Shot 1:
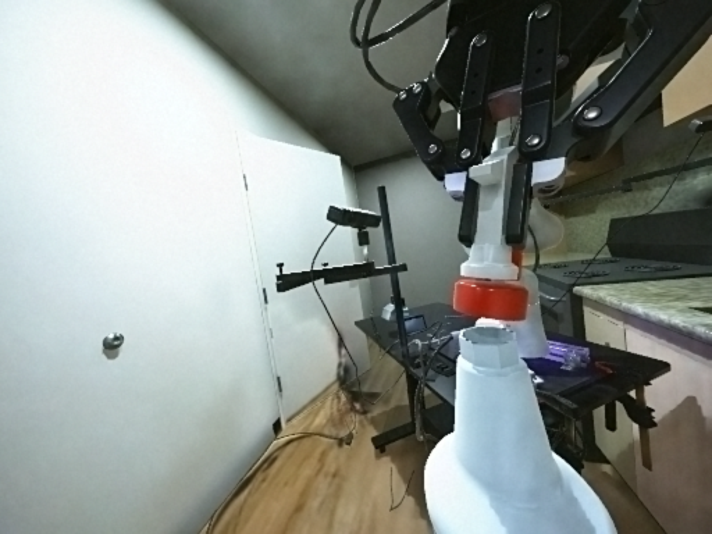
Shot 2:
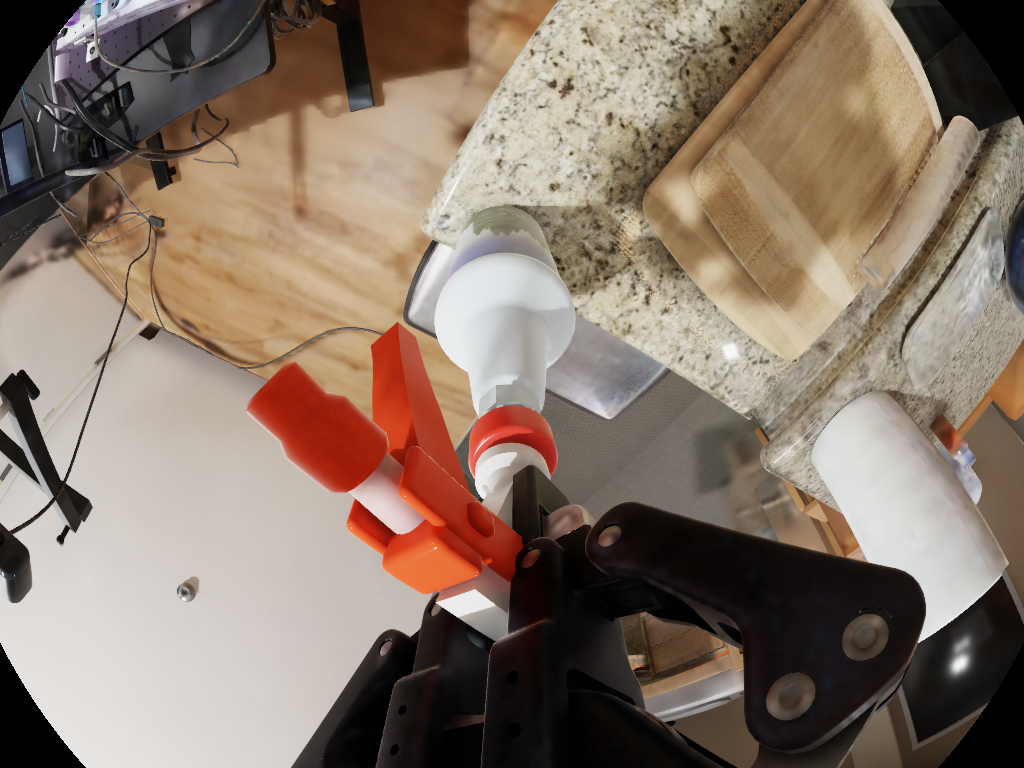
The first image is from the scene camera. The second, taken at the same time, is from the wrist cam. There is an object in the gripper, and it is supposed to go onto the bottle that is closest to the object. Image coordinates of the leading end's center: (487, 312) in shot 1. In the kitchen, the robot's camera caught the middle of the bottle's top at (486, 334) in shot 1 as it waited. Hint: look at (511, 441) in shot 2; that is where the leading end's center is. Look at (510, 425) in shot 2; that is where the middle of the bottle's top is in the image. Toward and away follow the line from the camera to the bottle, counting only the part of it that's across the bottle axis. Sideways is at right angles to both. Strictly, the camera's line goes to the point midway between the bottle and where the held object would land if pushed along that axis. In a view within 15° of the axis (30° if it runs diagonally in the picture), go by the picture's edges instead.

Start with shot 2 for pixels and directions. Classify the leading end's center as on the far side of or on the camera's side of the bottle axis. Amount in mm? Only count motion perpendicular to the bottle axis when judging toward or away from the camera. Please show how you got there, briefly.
Shot 2: leading end at (511, 441), bottle at (510, 425)
Shot 1: leading end at (487, 312), bottle at (486, 334)
Let g be the gap along the axis, d the offset away from shot 2's camera, and s the offset to the right in shot 2
s ≈ 0.1 mm
In shot 2 it looks 6.7 mm out along the axis: 0.69 g + 0.72 d = 6.7
In shot 1 it looks 11.3 mm out along the axis: 0.93 g - 0.23 d - 0.27 s = 11.3
Solving: g = 11.7 mm, d = -1.9 mm
Answer: 1.9 mm to the camera's side
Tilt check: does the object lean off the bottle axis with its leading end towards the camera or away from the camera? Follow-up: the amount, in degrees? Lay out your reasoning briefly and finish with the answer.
If it were straight, the object would be seen about 46° from end-on
It's seen about 35° from end-on
Its rear end leans 46 - 35 = 11° towards the camera, so its leading end points away from the camera
Answer: 11 deg away
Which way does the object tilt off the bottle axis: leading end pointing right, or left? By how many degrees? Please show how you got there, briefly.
Leading end at (511, 441)
10 mm back along its center line: (513, 456)
If it were straight, that would be at (512, 460)
The difference has a component of 1.0 px right
At about 2.67 px/mm, that's 1.0 / 2.67 = 0.4 mm
Its rear end leans asin(0.4 / 10) = 2° that way, so its leading end points left
Answer: 2 deg left
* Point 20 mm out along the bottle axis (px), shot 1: (482, 296)
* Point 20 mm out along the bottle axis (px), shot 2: (511, 460)
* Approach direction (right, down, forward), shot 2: [-0.04, -0.61, 0.79]
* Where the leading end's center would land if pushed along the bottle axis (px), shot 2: (510, 421)
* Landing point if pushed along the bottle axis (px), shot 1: (489, 333)
